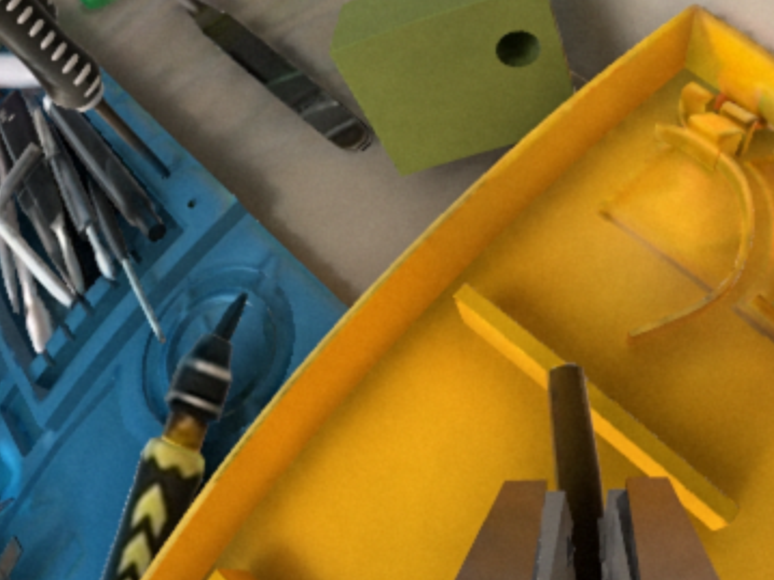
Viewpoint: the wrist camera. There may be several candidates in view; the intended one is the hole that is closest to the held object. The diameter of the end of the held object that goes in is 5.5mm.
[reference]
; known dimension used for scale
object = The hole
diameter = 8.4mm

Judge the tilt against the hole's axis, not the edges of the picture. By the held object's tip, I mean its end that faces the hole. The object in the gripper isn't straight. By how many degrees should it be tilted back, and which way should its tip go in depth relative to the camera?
11°, tip away from the camera
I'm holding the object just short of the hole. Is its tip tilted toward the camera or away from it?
Toward the camera.
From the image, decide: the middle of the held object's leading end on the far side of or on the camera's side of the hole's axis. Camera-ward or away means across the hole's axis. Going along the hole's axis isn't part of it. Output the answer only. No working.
far side
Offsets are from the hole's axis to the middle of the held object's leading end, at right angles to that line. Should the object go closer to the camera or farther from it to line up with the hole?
Closer
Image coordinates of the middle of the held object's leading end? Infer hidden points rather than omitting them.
(564, 369)
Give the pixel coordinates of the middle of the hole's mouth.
(518, 49)
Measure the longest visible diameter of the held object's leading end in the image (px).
38
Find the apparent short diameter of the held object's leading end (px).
13
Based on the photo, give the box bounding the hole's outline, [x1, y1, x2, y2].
[495, 30, 541, 67]
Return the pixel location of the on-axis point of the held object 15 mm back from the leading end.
(579, 490)
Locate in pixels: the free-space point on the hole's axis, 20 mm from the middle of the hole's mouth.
(526, 108)
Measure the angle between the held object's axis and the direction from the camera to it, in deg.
70
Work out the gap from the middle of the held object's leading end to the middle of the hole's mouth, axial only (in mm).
70.6
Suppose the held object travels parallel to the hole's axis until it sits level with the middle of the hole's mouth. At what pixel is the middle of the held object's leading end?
(520, 57)
